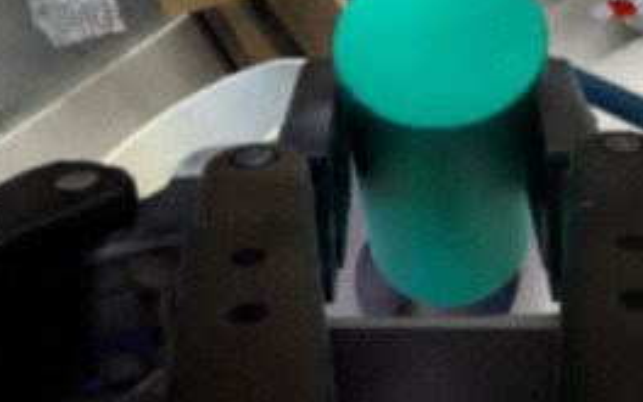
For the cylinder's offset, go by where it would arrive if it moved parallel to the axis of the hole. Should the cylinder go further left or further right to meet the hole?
left

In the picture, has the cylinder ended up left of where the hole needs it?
No

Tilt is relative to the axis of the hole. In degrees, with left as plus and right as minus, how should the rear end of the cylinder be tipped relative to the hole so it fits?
+6°

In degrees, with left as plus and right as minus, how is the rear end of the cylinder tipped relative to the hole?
-6°
